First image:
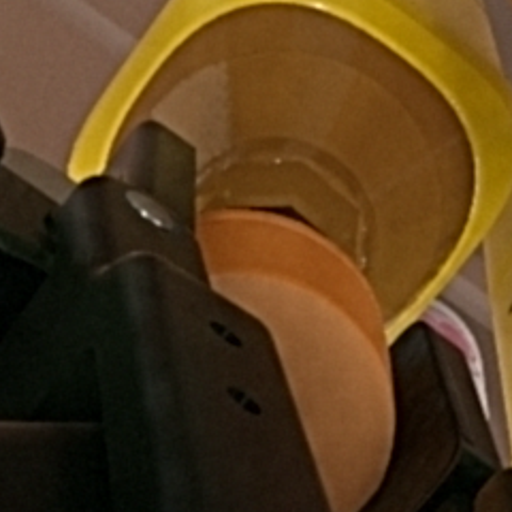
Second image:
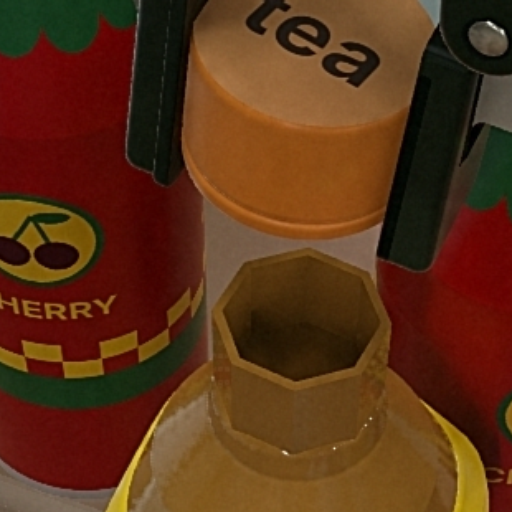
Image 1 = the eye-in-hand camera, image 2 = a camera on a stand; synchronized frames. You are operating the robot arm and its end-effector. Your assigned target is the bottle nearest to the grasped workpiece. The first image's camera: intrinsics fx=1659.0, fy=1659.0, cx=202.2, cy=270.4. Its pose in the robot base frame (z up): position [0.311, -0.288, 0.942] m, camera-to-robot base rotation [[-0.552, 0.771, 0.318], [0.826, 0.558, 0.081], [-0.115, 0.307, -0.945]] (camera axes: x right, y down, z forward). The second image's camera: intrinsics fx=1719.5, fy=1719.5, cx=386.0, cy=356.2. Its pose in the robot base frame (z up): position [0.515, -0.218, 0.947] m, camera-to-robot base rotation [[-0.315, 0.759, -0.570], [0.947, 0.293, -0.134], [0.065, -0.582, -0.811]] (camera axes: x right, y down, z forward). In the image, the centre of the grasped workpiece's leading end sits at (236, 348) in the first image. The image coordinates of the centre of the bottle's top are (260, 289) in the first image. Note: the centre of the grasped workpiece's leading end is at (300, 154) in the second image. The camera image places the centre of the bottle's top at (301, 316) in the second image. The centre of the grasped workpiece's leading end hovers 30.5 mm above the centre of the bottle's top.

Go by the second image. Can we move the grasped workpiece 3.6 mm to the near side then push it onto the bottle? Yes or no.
No. Swing the grasped workpiece's rear end 4 degrees left, pivoting on its leading end. Then make that move, and slide it straight on.
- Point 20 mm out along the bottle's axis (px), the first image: (245, 346)
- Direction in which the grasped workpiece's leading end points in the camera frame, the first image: [0.04, -0.31, 0.95]
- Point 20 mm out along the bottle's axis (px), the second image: (305, 227)
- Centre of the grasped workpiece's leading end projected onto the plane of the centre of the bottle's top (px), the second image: (295, 296)
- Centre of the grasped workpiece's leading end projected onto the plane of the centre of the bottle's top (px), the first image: (260, 260)

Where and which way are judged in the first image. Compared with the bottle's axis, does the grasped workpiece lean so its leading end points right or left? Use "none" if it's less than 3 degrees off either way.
Left

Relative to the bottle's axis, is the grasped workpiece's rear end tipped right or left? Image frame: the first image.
Right
